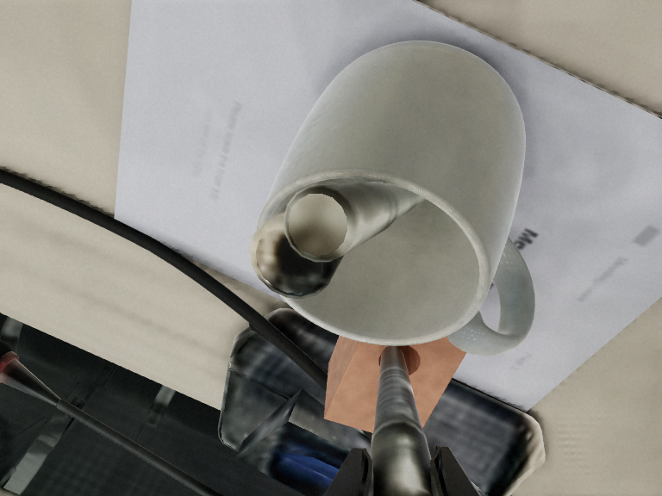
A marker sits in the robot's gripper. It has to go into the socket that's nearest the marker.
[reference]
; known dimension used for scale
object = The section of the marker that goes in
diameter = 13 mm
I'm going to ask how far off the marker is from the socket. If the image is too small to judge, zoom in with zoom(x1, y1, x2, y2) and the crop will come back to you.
zoom(280, 290, 460, 470)
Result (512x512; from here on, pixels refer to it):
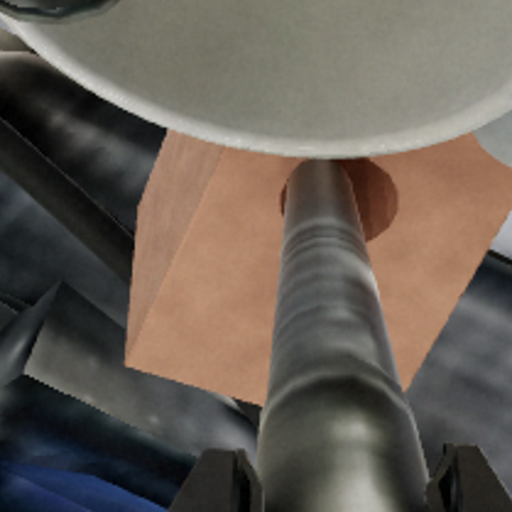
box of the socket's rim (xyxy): [280, 154, 398, 247]
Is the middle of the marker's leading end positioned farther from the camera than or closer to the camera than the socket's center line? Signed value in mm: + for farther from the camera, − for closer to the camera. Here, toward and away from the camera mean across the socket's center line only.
-7.2
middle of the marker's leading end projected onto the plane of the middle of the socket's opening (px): (317, 167)
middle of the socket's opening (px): (339, 201)
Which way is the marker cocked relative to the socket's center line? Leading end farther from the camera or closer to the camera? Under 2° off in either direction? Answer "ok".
farther
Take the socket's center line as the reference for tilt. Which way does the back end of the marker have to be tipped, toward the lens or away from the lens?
Away from the lens
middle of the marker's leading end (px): (318, 182)
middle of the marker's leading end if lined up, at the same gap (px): (340, 217)
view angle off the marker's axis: 22°
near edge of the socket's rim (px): (336, 154)
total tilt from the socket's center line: 17°
